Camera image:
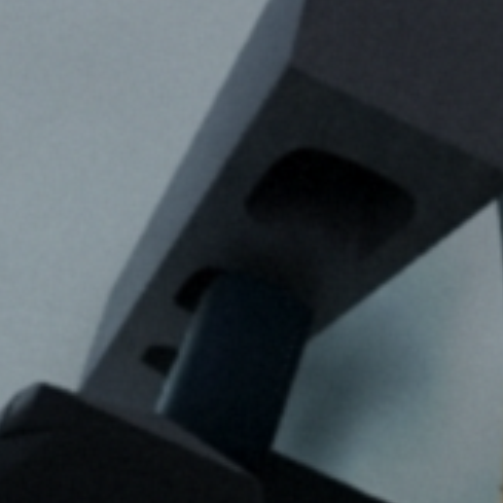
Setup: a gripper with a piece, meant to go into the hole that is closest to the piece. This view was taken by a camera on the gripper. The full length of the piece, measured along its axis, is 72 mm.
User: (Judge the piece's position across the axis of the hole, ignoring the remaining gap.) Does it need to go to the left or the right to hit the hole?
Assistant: left

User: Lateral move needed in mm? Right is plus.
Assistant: -4.6 mm

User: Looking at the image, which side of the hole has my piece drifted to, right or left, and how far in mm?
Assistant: Right, 4.6 mm

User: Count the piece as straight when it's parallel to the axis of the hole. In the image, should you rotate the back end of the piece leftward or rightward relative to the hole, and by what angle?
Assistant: Rightward, 7°

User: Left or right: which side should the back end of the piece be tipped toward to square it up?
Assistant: Right

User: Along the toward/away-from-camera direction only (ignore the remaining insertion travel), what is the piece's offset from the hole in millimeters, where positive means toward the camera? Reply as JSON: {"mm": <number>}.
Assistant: {"mm": 8.2}
